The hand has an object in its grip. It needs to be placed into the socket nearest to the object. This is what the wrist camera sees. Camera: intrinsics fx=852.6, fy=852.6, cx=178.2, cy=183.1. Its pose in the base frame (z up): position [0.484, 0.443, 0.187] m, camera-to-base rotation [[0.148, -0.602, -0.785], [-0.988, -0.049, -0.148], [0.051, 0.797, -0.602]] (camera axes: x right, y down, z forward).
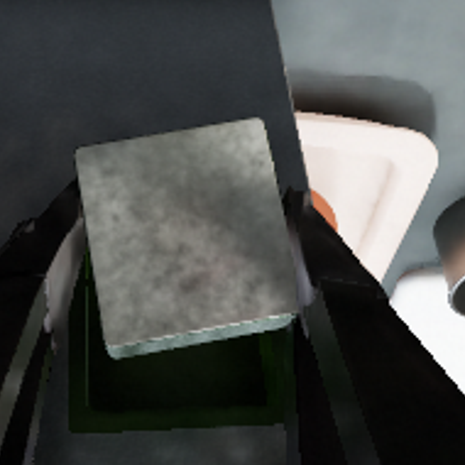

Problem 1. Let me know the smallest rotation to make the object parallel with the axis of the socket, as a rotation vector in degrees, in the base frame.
[-2, 21, -3]
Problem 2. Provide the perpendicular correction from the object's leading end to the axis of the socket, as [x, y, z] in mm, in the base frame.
[-0.1, 0.9, 10.6]
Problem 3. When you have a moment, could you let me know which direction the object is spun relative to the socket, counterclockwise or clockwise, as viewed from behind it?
Counterclockwise
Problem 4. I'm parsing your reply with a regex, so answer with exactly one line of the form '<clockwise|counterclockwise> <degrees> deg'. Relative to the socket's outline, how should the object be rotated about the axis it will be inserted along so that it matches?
clockwise 7.5 deg
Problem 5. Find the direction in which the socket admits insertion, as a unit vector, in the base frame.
[-1.00, -0.09, 0.00]
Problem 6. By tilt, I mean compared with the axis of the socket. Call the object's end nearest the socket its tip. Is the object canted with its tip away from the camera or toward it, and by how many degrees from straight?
Tip away from the camera, 21.2°
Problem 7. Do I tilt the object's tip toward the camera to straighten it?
Yes.
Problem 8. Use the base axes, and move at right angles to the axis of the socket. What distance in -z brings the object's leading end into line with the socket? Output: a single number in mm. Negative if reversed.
-10.6
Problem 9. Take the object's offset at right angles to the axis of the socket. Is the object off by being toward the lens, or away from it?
Away from the lens, 10.6 mm.
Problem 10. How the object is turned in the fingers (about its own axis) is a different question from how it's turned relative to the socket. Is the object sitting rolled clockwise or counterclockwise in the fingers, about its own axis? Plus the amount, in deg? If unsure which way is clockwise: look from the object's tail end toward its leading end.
13.6 degrees counterclockwise
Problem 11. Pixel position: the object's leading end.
(182, 251)
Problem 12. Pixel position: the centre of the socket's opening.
(177, 319)
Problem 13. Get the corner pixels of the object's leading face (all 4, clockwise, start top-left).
(80, 179), (250, 150), (289, 326), (109, 360)
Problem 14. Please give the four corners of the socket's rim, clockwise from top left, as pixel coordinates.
(85, 242), (255, 238), (281, 405), (86, 414)
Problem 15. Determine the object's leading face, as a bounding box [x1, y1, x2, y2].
[80, 150, 289, 360]
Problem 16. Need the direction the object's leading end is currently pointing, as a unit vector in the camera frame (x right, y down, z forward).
[-0.03, 0.28, 0.96]
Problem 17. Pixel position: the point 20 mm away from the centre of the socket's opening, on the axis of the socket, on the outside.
(184, 268)
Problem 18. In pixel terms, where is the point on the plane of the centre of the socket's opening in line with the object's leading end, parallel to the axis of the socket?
(179, 274)
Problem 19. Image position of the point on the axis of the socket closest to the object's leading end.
(180, 297)
